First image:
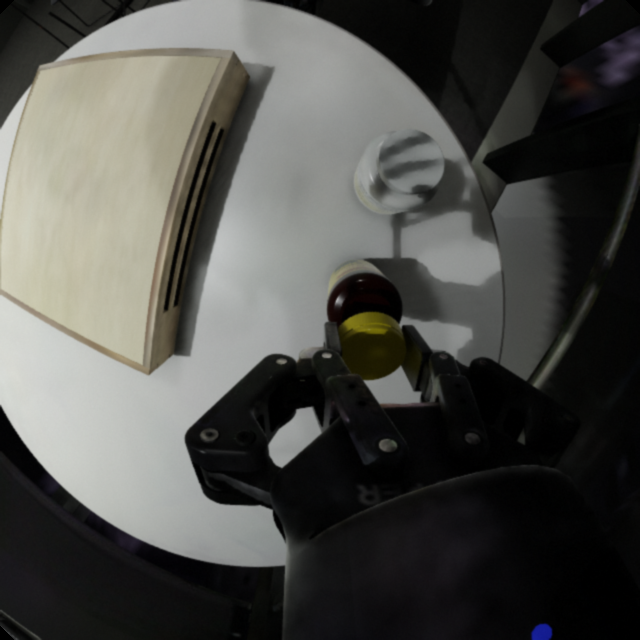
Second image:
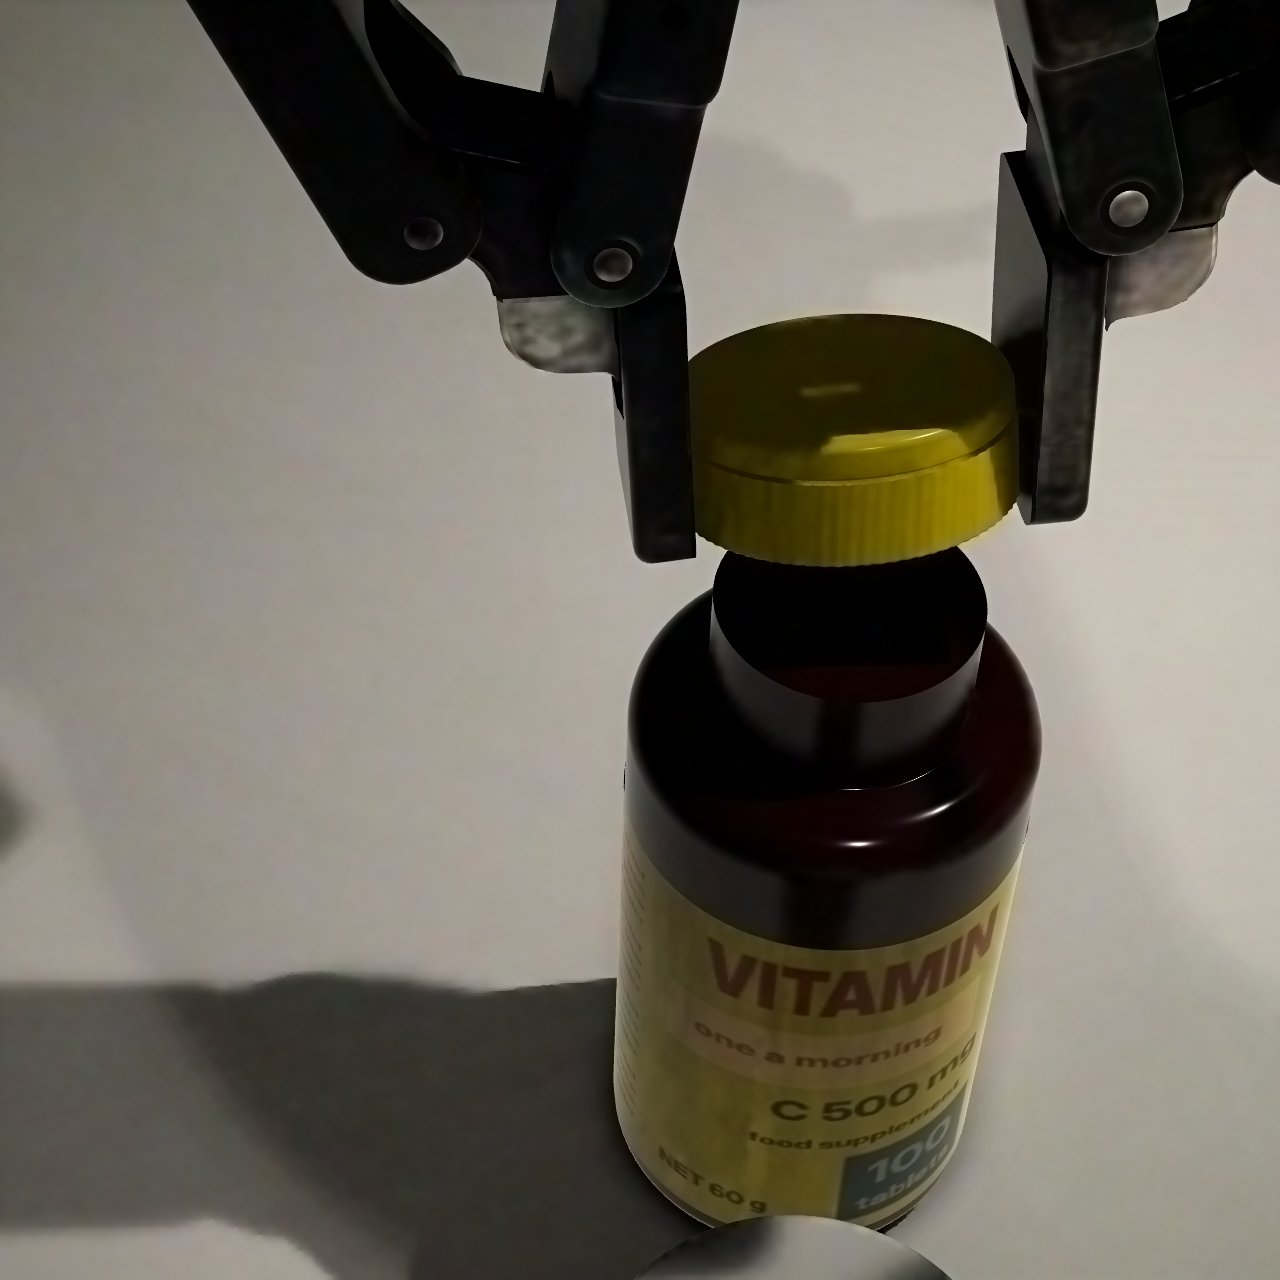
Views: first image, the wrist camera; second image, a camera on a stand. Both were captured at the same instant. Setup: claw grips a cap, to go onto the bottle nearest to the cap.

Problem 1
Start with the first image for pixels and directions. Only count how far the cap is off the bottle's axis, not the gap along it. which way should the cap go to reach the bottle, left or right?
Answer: right
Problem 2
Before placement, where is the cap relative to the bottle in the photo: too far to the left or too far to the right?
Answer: It's too far to the left.
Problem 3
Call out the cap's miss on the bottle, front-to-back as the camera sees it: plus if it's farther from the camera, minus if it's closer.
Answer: +8.3 mm
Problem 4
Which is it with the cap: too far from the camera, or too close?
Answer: Too far from the camera, 8.3 mm.
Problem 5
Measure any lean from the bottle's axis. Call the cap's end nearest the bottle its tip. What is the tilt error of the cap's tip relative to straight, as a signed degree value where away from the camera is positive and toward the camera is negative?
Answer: -19°
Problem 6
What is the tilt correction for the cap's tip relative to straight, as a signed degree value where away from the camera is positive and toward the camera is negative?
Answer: +19°
